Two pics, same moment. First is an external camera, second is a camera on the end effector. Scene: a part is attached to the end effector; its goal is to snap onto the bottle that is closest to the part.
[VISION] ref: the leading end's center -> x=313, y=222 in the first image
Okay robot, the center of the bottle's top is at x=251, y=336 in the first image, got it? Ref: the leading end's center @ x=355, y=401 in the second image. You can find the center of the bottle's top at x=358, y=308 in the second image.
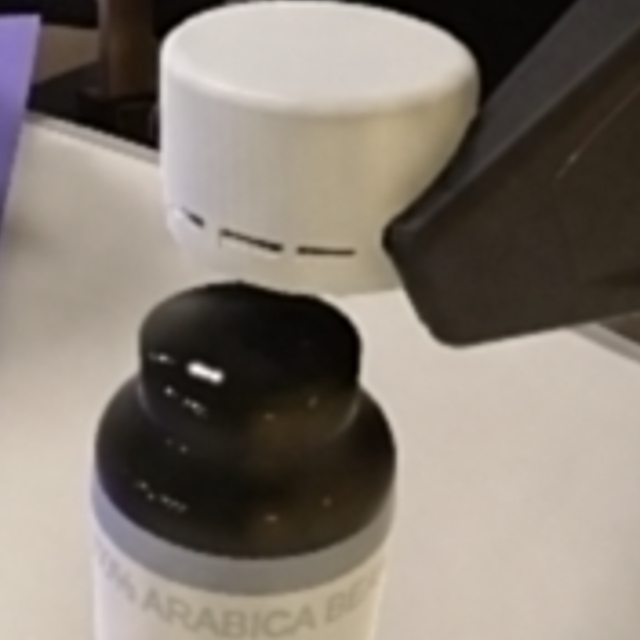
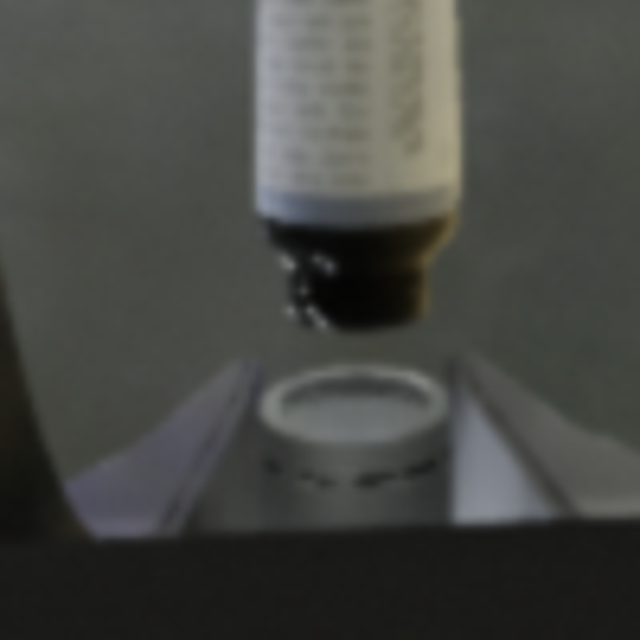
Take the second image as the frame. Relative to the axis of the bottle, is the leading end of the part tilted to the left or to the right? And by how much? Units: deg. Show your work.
Leading end at x=355, y=401
10 mm back along its center line: x=356, y=513
If it were straight, that would be at x=355, y=513
The difference has a component of 0.5 px to the right
At about 9.44 px/mm, that's 0.5 / 9.44 = 0.1 mm
Its rear end leans asin(0.1 / 10) = 1° that way, so its leading end points to the left
Answer: 1° left
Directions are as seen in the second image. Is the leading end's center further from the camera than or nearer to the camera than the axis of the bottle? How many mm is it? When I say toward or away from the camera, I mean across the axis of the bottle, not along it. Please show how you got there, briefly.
The second image: leading end at x=355, y=401, bottle at x=358, y=308
The first image: leading end at x=313, y=222, bottle at x=251, y=336
Let g be the gap along the axis, d the offset away from the second image's camera, and s the offset to the right in the second image
s ≈ -0.4 mm
In the second image it looks 8.4 mm out along the axis: 0.97 g - 0.25 d = 8.4
In the first image it looks 4.3 mm across the axis (right is positive): -0.71 d + 0.7 s = 4.3
Solving: g = 7.0 mm, d = -6.5 mm
Answer: 6.5 mm nearer
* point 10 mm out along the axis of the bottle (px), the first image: x=254, y=210
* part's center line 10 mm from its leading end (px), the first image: x=318, y=91
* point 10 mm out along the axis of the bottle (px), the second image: x=358, y=411
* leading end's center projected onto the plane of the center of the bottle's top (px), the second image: x=355, y=326
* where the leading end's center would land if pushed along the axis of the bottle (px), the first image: x=309, y=306
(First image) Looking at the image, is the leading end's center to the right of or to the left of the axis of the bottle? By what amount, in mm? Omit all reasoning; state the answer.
4.1 mm right
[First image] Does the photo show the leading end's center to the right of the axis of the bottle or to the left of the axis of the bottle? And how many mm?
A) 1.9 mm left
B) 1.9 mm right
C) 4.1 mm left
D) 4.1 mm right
D
